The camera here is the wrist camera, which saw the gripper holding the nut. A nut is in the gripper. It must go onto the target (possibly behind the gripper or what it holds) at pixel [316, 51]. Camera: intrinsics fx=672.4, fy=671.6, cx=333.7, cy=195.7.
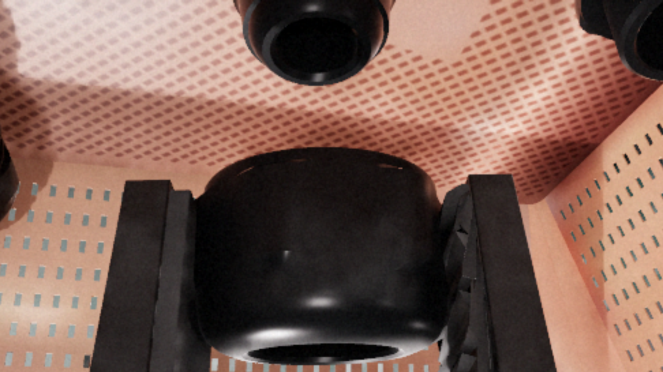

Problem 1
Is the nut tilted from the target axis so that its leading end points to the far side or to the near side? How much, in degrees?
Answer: 9° to the near side
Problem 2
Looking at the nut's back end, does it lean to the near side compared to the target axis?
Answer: no
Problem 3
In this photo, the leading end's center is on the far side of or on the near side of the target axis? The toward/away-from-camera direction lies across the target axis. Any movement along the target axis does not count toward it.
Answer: far side
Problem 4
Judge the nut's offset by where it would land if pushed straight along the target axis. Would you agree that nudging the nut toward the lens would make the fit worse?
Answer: No
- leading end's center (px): (320, 193)
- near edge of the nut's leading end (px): (318, 145)
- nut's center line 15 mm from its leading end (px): (322, 281)
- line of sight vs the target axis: 48°
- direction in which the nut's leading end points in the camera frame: [-0.03, -0.94, 0.35]
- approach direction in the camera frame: [-0.04, -0.87, 0.49]
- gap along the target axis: 28.1 mm
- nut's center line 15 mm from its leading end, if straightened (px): (323, 277)
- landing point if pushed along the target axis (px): (316, 64)
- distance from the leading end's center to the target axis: 3.5 mm
